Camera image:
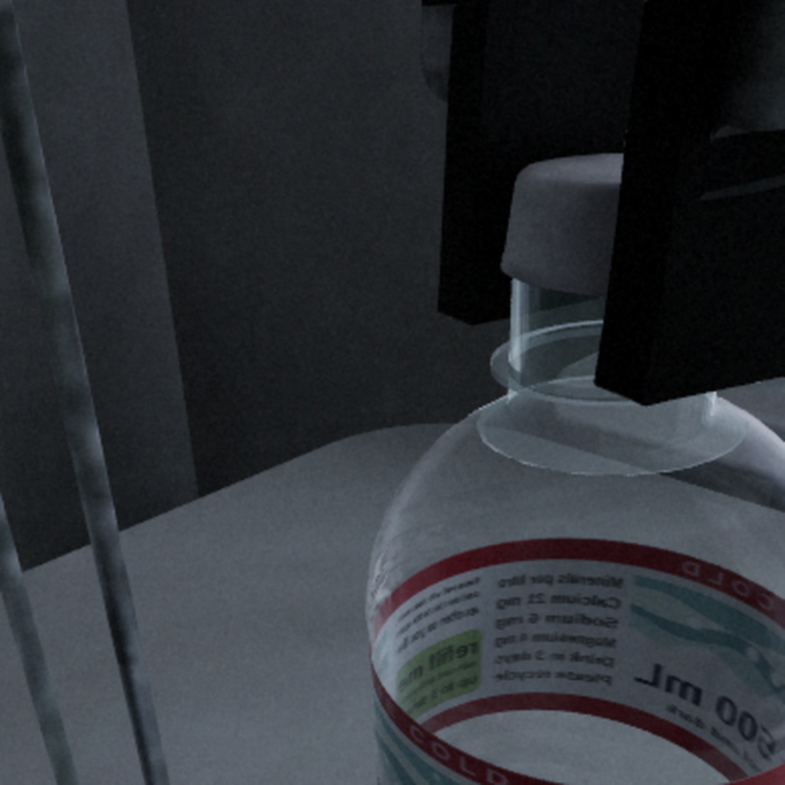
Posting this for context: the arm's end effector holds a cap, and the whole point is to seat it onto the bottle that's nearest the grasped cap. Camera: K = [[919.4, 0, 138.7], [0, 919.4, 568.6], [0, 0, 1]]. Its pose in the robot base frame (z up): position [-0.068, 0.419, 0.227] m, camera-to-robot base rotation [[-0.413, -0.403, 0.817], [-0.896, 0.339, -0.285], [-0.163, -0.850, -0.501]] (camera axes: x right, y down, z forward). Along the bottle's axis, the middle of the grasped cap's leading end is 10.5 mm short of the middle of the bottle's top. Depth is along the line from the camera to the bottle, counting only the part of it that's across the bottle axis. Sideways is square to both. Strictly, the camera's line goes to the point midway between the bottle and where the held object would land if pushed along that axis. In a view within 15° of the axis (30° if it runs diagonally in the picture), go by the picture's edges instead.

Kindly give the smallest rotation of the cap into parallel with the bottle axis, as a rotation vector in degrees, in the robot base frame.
[-6, 3, 0]
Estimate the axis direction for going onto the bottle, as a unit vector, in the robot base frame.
[0.00, 0.00, -1.00]
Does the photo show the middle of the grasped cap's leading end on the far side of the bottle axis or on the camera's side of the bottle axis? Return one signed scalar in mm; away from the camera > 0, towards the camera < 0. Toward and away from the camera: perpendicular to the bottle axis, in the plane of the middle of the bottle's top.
0.0
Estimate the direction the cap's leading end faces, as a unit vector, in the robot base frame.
[0.05, 0.10, -0.99]
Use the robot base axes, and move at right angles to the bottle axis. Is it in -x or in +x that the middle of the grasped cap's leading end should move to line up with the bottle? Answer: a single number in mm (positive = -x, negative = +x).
-0.4
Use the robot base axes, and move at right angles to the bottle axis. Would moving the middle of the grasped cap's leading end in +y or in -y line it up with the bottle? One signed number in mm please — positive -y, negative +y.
-0.2
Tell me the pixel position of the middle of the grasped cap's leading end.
(623, 268)
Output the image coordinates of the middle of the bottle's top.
(611, 353)
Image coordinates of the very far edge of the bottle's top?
(615, 317)
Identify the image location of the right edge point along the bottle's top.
(745, 351)
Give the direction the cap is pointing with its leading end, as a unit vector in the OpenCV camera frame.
[0.05, 0.86, 0.51]
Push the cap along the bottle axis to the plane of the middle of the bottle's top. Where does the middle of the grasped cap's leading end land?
(615, 353)
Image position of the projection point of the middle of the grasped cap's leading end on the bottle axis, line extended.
(619, 268)
